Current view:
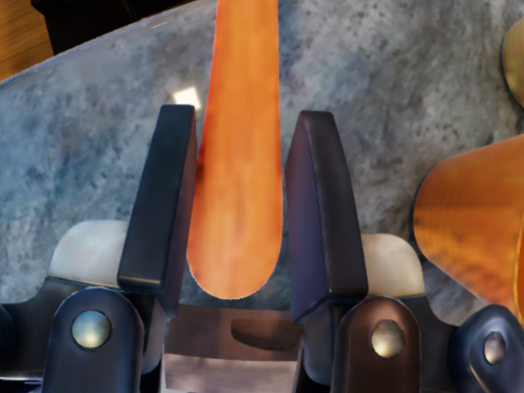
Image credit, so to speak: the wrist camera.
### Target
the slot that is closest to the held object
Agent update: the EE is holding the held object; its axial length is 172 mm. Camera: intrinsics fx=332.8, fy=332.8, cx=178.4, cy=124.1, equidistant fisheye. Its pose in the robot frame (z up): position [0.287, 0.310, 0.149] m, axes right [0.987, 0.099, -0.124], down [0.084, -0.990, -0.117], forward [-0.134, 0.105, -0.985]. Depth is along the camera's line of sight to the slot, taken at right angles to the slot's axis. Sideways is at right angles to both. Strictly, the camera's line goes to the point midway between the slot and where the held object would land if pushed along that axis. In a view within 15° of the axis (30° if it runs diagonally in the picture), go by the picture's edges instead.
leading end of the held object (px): (226, 292)
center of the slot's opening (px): (271, 334)
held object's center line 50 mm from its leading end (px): (247, 111)
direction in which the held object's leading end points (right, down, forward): [-0.04, 0.98, 0.21]
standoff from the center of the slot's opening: 3.48 cm
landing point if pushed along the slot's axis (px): (215, 346)
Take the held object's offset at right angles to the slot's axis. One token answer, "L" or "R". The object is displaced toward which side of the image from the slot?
L
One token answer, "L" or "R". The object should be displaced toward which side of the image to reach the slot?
R
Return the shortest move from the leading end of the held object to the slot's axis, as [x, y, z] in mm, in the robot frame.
[19.8, 3.6, -5.3]
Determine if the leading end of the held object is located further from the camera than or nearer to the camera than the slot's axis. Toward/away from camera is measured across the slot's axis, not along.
nearer
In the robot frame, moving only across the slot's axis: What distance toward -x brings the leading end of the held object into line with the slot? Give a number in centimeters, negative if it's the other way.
-1.98
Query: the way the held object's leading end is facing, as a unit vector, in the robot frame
[0.01, -0.95, -0.32]
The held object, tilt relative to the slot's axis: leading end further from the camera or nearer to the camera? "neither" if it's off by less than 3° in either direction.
nearer
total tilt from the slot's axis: 14°
